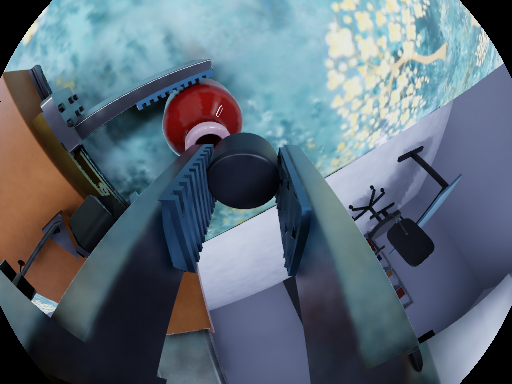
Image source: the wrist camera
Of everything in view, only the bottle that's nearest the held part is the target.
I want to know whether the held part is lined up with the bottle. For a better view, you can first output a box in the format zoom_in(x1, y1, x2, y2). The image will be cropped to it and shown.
zoom_in(150, 50, 330, 230)
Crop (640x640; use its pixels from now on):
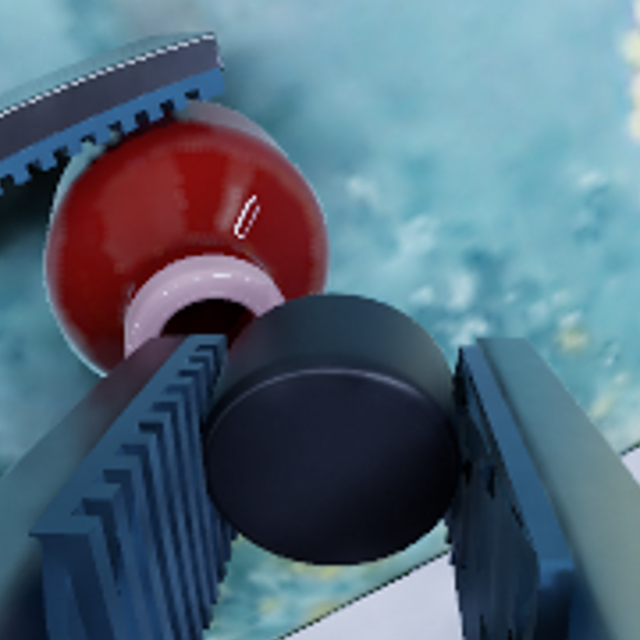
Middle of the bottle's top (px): [211, 352]
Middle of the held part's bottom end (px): [336, 399]
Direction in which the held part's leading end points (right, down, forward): [0.01, -0.66, 0.75]
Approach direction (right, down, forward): [-0.33, -0.68, 0.65]
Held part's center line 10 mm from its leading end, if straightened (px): [365, 457]
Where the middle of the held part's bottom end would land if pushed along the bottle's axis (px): [301, 330]
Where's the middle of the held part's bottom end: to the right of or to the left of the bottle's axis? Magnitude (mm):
Right, 11.5 mm
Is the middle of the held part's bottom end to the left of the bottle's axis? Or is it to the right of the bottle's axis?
Right
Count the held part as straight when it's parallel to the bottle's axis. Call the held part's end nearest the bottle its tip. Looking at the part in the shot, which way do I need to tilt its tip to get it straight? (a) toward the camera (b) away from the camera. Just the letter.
a
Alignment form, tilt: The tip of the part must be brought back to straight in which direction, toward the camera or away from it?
The tip must be brought back 9° toward the camera.
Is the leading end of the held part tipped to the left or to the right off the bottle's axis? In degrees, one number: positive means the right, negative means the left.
18
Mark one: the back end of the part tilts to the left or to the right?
left
